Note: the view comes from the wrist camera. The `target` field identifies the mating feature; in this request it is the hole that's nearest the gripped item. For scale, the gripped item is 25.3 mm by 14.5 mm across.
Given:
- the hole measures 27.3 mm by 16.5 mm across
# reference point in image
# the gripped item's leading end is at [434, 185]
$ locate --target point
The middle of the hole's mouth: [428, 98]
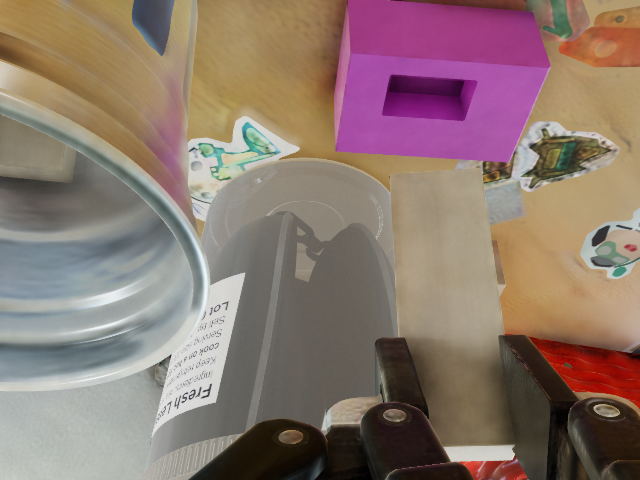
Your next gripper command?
Swing the gripped item's back end 2° right and 7° to the near side, pivoting on its leading end. Twist it 12° clockwise, as seen from its back end. Shift the gripped item 2.0 mm right and 1.5 mm to the near side. Then guide it straight in.
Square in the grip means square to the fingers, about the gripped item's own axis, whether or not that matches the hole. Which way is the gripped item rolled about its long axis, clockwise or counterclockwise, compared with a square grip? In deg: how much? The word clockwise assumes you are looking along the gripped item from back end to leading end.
counterclockwise, 7°
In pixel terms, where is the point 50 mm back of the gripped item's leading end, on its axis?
[450, 349]
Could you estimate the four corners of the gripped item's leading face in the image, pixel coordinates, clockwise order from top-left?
[389, 172], [481, 166], [477, 196], [391, 202]
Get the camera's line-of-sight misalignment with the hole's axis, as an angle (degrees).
41°
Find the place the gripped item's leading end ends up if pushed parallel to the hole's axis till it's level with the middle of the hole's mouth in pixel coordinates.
[422, 103]
